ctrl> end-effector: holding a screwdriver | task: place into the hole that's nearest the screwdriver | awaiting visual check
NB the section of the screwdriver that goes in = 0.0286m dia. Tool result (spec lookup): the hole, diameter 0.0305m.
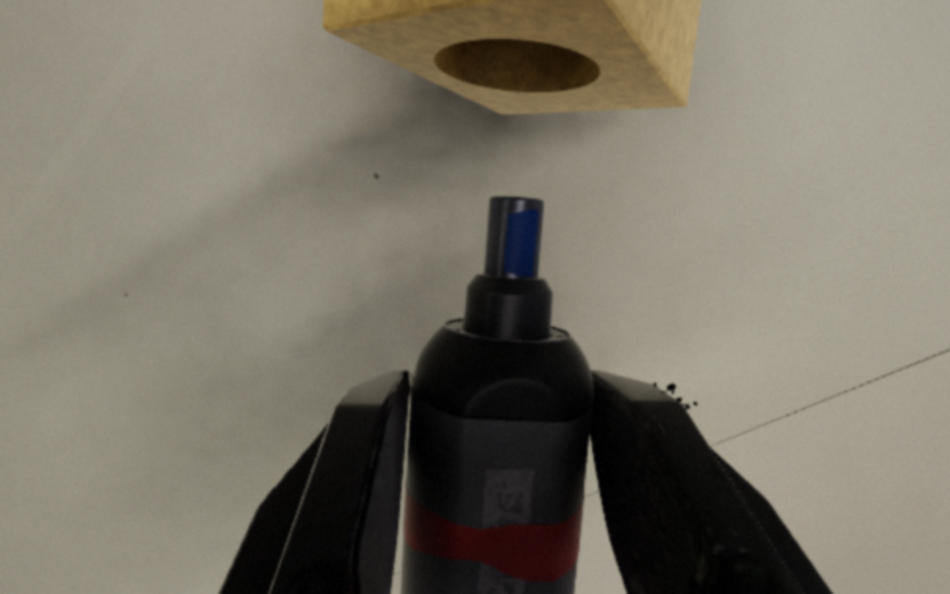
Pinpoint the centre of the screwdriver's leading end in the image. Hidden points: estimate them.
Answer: (516, 198)
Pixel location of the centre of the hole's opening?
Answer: (516, 69)
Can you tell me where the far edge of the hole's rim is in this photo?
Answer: (515, 91)
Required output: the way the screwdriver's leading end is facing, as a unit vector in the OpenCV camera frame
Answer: [0.07, -0.99, -0.12]
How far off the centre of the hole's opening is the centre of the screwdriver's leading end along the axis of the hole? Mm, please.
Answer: 23.5 mm
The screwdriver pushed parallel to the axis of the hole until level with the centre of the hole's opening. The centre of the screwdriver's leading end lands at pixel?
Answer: (529, 66)
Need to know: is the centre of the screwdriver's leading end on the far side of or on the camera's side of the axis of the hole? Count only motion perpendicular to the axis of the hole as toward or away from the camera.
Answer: Camera's side
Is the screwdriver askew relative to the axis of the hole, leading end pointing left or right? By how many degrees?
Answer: 1° left
